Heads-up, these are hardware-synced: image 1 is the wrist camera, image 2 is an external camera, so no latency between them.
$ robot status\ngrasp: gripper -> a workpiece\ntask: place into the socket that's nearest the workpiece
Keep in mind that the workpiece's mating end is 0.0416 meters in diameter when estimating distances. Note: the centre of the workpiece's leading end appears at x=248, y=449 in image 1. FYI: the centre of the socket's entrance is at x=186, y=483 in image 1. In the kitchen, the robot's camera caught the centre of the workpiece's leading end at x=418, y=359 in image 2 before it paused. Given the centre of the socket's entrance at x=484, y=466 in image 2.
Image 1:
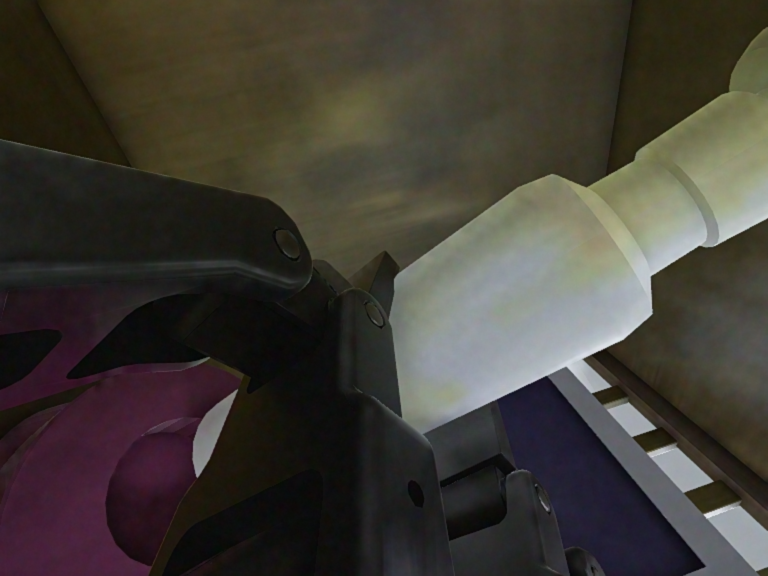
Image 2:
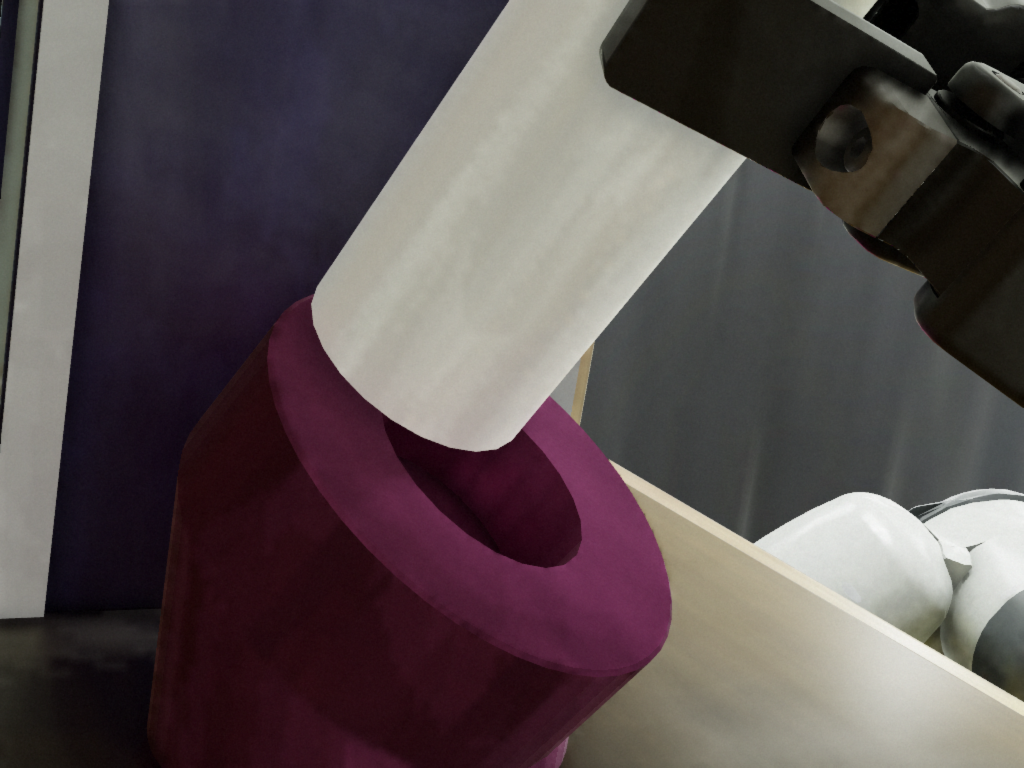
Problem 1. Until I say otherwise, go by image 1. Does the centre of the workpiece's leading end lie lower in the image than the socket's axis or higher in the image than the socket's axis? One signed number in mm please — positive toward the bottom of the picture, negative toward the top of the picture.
-2.5
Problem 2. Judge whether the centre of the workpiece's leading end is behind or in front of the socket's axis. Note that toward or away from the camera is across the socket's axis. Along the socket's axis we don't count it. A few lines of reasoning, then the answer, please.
Image 1: leading end at x=248, y=449, socket at x=186, y=483
Image 2: leading end at x=418, y=359, socket at x=484, y=466
Let g be the gap along the axis, d the offset away from image 1's camera, and s the offset downward in image 1
s ≈ -2.5 mm
In image 1 it looks 20.8 mm out along the axis: 0.45 g + 0.89 d + 0.02 s = 20.8
In image 2 it looks 5.7 mm out along the axis: 0.89 g + 0.06 d + 0.45 s = 5.7
Solving: g = 6.3 mm, d = 20.2 mm
Answer: behind
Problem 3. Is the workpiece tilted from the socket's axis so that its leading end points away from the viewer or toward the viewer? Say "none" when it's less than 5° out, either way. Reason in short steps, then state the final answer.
Leading end at x=248, y=449
50 mm back along its center line: x=344, y=394
If it were straight, that would be at x=346, y=408
The difference has a component of 3.6 px away from the viewer
At about 2.1 px/mm, that's 3.6 / 2.1 = 1.7 mm
Its tail end leans asin(1.7 / 50) = 2° that way, so its leading end points toward the viewer
Answer: none
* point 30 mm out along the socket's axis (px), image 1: x=240, y=462
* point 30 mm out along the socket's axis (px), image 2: x=597, y=343
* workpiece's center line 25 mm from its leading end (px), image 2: x=500, y=250
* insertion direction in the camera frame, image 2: [-0.61, 0.68, 0.40]
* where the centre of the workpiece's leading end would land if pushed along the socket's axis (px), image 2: x=396, y=384
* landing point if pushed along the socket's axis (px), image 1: x=238, y=453
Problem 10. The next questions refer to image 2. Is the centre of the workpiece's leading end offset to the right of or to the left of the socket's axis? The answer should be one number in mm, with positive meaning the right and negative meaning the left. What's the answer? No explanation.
-20.3
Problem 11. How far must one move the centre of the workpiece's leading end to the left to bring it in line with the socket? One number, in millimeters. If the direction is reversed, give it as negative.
-20.3
